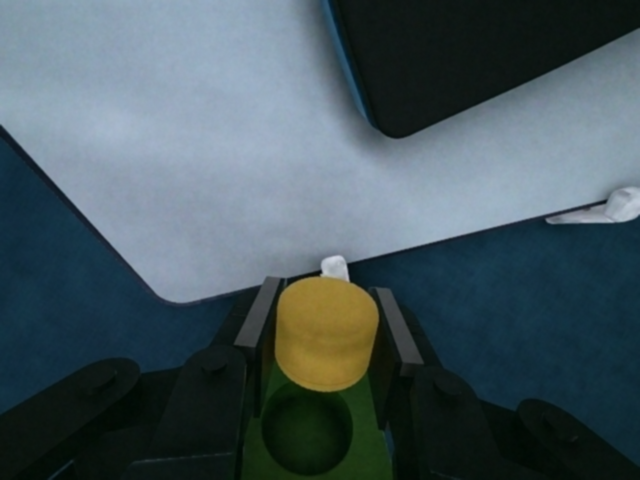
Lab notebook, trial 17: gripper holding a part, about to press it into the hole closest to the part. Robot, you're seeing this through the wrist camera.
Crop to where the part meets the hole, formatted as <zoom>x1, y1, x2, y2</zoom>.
<zoom>130, 210, 400, 480</zoom>
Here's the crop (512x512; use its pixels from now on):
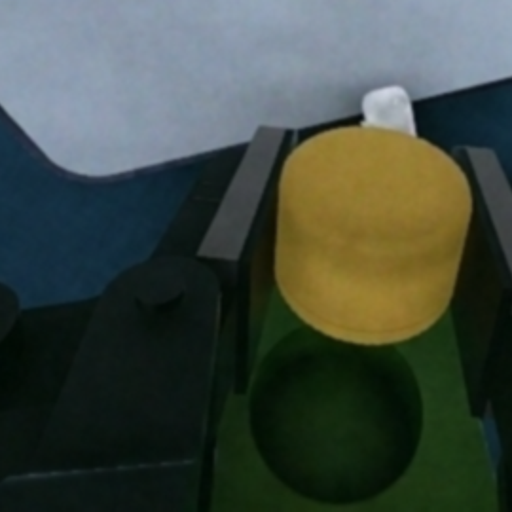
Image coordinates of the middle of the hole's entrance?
(337, 398)
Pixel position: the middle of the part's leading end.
(364, 262)
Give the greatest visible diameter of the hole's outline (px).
184 px
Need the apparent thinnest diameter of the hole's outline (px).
172 px
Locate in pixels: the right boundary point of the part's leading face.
(454, 280)
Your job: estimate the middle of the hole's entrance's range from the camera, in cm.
12.0 cm
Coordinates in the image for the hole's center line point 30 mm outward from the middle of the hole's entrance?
(357, 290)
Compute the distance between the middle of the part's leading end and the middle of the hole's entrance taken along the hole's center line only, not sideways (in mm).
33 mm
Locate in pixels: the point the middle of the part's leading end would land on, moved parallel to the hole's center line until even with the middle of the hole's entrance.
(342, 381)
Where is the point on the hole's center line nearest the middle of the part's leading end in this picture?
(359, 277)
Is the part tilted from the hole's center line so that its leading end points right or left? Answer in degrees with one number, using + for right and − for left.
2
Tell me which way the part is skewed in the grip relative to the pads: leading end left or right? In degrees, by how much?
0°
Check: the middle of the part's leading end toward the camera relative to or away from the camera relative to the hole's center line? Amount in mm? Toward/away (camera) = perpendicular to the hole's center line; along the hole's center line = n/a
away, 3 mm
